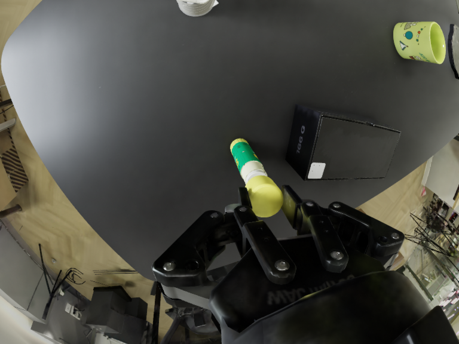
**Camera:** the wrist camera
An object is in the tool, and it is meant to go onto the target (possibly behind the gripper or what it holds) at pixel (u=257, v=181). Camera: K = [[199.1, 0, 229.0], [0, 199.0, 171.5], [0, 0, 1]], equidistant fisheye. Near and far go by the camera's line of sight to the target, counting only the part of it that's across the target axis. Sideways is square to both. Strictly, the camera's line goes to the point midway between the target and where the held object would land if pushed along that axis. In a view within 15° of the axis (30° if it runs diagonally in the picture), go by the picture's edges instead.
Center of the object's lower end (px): (260, 190)
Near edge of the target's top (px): (253, 173)
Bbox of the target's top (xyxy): [246, 171, 268, 191]
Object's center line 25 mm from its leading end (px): (265, 199)
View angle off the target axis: 34.8°
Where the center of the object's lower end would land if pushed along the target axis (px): (252, 175)
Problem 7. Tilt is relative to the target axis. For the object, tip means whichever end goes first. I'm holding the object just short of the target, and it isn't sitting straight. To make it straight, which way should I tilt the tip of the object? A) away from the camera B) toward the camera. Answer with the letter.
B
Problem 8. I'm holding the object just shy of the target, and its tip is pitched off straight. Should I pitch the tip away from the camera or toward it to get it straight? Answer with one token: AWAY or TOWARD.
TOWARD
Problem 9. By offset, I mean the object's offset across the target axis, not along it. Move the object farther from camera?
Yes
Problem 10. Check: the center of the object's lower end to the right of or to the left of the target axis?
Left
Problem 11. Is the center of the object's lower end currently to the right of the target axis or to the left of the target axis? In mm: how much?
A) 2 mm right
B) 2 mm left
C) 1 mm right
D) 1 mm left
B
